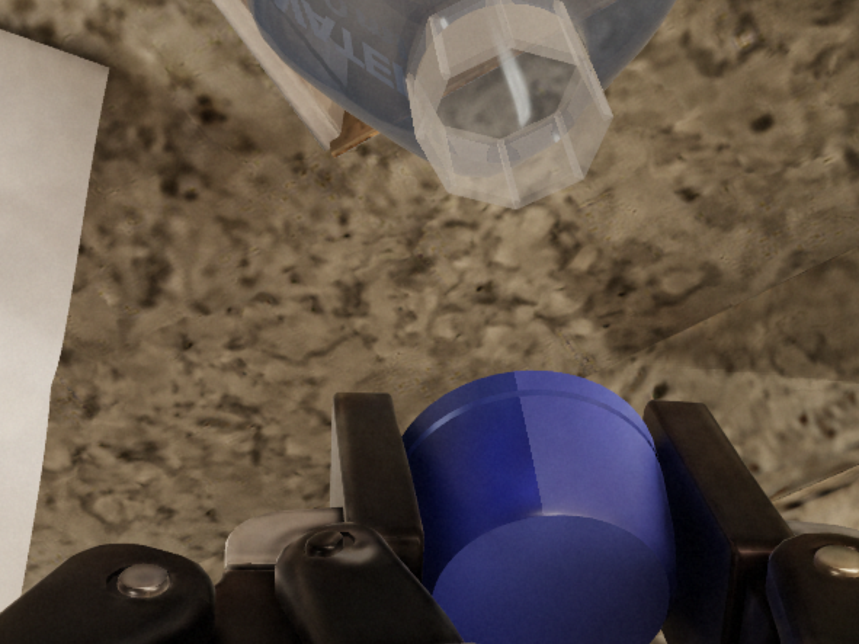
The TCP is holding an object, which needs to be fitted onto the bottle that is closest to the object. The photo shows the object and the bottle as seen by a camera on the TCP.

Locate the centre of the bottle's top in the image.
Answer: x=514, y=126

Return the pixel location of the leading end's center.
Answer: x=520, y=474

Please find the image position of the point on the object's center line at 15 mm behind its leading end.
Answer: x=539, y=563

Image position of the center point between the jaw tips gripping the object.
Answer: x=511, y=473

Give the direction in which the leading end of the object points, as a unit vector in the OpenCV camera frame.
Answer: [0.01, -0.51, 0.86]

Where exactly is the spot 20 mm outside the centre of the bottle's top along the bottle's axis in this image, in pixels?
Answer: x=536, y=207

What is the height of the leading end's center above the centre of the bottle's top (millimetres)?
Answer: 42 mm

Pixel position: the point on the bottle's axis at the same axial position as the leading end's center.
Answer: x=567, y=317

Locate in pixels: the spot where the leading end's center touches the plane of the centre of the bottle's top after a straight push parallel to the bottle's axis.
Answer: x=479, y=269

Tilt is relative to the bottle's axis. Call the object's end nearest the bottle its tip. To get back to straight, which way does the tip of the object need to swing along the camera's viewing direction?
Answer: Toward the camera

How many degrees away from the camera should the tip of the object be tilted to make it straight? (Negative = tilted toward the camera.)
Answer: -4°

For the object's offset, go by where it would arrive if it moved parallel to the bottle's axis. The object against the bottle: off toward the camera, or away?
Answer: away
